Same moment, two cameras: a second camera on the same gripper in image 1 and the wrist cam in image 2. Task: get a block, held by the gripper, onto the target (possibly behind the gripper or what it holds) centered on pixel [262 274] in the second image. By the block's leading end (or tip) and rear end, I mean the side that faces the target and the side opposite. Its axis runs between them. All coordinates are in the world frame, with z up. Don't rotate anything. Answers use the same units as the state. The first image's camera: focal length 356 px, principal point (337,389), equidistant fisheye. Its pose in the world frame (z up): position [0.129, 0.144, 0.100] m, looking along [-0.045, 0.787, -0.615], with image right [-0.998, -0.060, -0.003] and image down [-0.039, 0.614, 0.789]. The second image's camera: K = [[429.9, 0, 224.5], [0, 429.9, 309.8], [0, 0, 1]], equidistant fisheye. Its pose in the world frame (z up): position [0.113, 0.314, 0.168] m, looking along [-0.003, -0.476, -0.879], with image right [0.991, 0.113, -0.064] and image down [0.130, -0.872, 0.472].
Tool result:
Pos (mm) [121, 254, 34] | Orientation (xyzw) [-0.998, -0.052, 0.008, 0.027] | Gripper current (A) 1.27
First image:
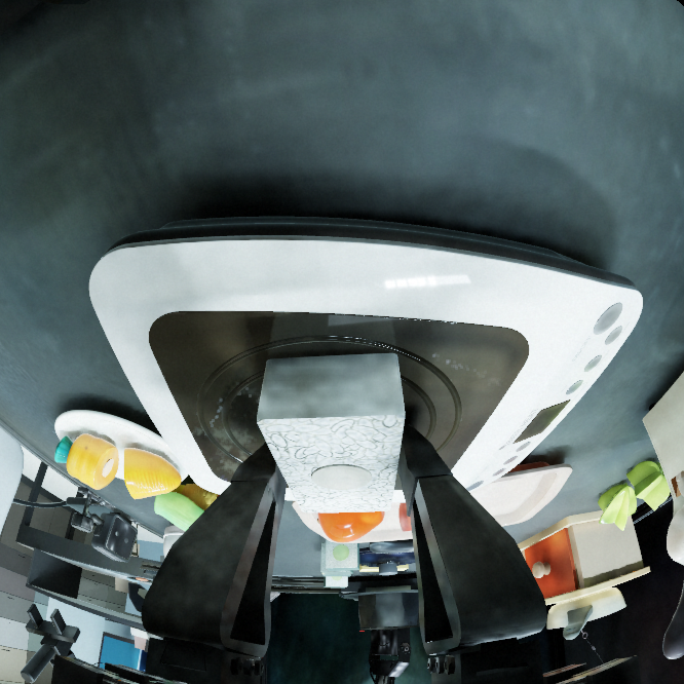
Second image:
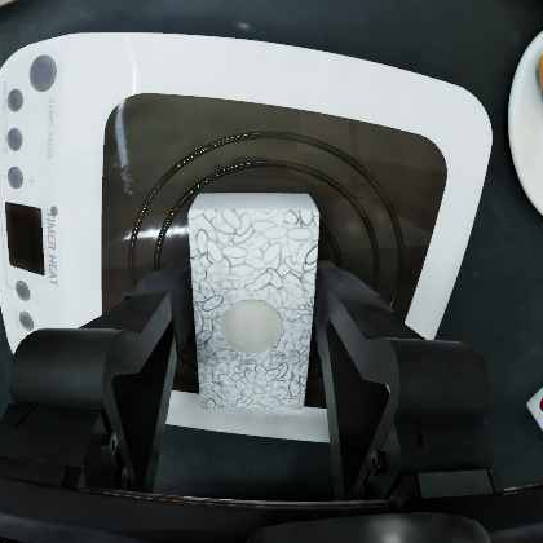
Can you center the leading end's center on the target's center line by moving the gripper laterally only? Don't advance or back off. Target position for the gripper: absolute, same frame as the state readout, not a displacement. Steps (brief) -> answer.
Now at [121, 254, 34]
Move by [2, 7, 0]
x: 121 + 2 = 123
y: 254 + 7 = 261
z: 34 + 0 = 34
Answer: [123, 261, 34]
